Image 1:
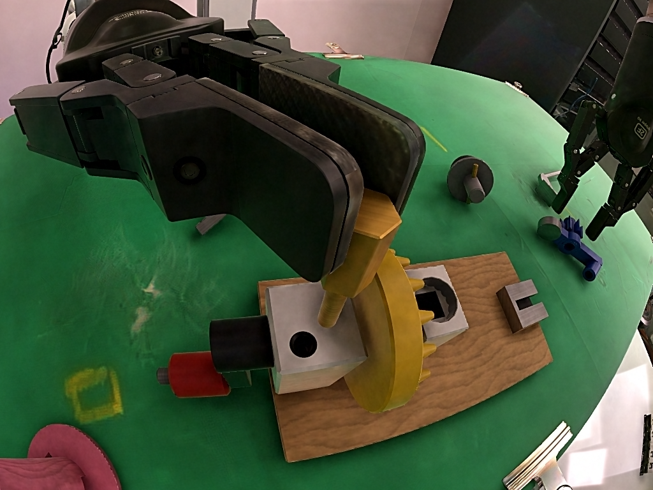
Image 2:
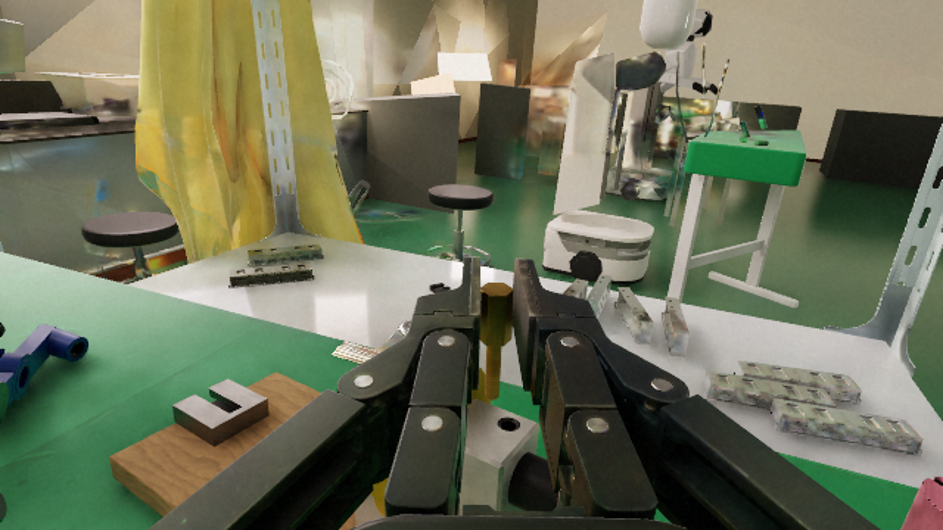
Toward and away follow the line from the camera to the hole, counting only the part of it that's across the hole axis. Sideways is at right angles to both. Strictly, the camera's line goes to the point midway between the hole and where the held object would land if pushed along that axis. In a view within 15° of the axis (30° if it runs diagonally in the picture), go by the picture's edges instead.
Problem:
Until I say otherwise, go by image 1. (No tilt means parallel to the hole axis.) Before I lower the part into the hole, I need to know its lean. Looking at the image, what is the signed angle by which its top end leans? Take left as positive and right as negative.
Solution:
3°
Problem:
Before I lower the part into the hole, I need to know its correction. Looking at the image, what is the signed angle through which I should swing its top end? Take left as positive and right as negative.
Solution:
-3°
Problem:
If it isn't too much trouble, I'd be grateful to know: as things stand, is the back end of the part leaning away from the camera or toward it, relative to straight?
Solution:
Away
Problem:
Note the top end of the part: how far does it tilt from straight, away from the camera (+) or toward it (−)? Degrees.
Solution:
3°
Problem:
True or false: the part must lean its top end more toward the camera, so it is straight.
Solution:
True
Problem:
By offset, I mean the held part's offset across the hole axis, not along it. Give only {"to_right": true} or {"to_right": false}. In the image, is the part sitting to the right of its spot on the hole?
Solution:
{"to_right": true}
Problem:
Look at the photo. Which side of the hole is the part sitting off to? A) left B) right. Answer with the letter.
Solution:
B
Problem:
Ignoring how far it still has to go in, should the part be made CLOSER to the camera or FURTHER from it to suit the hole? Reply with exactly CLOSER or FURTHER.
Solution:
CLOSER
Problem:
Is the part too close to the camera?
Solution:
No.
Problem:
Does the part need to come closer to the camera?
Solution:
Yes.
